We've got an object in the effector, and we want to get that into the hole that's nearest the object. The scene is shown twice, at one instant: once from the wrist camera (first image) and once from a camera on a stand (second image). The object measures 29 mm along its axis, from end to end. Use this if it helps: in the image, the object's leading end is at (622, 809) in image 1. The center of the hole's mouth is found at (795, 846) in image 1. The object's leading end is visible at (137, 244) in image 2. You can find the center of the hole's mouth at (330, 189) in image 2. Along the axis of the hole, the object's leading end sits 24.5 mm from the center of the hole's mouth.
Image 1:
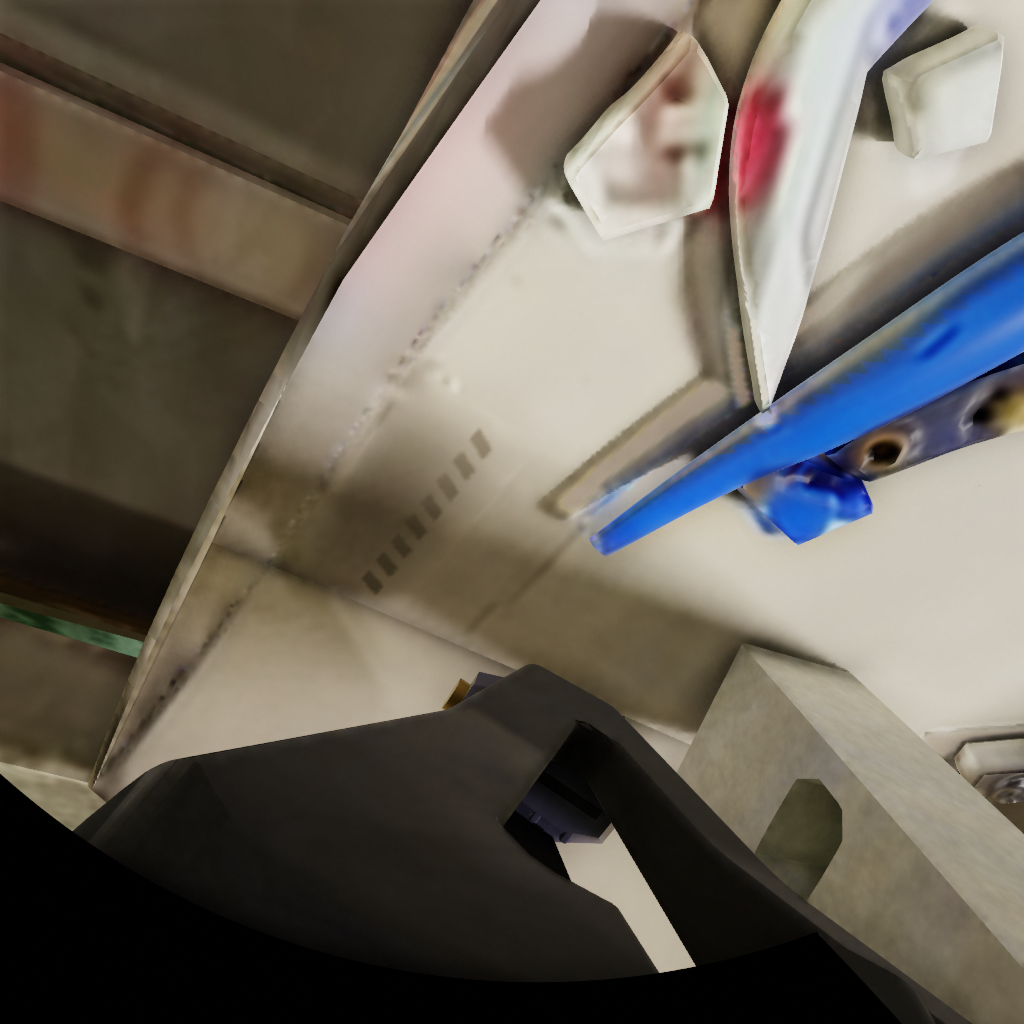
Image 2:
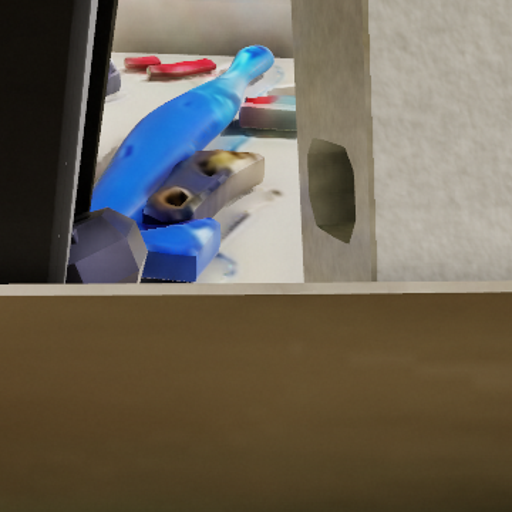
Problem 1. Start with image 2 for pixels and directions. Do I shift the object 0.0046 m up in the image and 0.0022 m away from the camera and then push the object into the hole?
Not yet. Swing the object's tail end 15° up in the image and 16° towards the camera, pivoting on its leading end. Then make that move, and guide it straight in.
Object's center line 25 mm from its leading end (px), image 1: (473, 707)
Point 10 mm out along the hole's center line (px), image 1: (734, 834)
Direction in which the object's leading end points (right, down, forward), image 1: [0.83, 0.56, -0.01]
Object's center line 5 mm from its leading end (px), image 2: (97, 259)
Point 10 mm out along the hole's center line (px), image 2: (251, 195)
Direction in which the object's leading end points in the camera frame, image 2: [0.94, -0.35, 0.01]
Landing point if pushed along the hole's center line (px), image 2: (338, 225)
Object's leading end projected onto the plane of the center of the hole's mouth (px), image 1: (771, 840)
